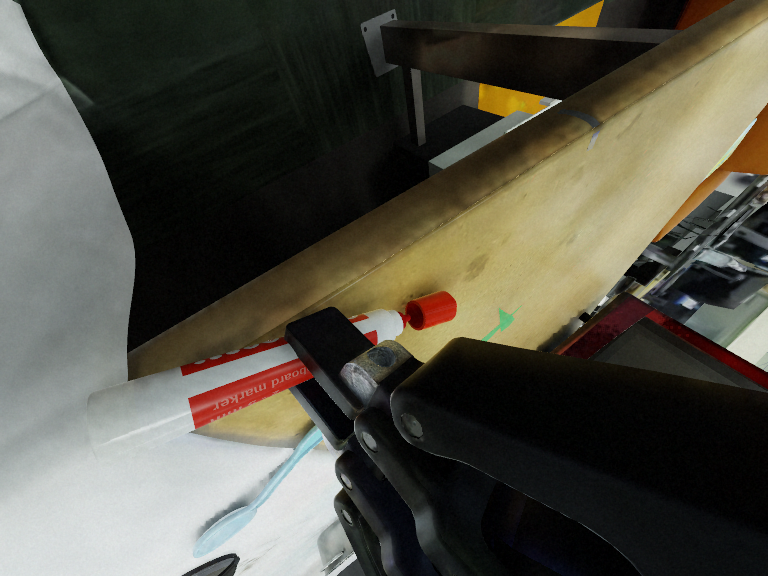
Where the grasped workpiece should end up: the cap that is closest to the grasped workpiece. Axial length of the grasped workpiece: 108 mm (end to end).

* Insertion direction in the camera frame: [0.82, -0.19, 0.54]
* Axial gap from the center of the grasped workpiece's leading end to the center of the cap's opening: 0.7 cm
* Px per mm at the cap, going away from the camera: 1.2
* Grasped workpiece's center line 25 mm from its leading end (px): (369, 331)
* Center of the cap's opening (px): (414, 315)
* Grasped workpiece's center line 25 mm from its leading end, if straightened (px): (365, 331)
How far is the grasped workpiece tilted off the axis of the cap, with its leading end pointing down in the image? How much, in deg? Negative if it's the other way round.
-1
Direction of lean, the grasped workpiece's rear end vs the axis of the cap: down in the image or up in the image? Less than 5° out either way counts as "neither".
neither
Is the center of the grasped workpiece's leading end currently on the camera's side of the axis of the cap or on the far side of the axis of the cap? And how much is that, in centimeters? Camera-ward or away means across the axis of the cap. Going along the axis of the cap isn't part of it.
0.4 cm to the camera's side
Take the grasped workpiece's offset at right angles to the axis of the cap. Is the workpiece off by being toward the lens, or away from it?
Toward the lens, 4 mm.
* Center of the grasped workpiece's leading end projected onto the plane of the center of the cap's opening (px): (419, 313)
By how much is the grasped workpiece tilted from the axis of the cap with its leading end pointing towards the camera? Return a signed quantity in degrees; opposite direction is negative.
-7
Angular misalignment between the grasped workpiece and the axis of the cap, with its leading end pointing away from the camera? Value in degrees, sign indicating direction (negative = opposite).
+7
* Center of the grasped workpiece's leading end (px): (408, 317)
